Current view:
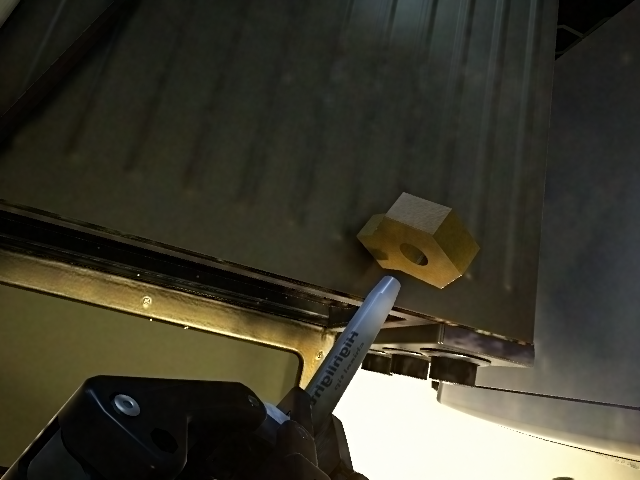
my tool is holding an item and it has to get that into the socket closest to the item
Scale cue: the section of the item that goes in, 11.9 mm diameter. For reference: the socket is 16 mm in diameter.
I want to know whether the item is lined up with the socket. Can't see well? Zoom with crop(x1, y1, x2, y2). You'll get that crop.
crop(300, 210, 470, 380)
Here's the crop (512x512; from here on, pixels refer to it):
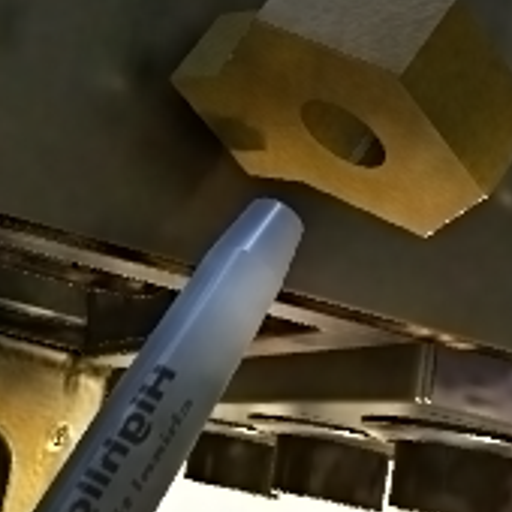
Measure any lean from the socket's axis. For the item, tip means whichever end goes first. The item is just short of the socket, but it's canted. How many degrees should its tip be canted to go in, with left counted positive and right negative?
-4°
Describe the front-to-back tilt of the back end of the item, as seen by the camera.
Leaning toward the camera
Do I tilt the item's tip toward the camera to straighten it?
Yes.
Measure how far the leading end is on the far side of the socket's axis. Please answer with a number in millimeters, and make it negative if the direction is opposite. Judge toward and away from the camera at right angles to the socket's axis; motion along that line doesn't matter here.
2
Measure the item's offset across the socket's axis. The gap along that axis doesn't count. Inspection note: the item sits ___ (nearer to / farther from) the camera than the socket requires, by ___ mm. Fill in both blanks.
Farther from, 2 mm
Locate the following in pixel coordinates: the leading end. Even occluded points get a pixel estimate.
(277, 217)
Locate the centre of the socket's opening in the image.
(342, 134)
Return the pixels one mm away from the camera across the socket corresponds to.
2.7
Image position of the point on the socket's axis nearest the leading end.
(282, 215)
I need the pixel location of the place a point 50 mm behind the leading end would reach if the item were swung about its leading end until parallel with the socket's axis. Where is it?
(91, 472)
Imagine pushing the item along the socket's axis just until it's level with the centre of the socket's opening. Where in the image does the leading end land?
(336, 136)
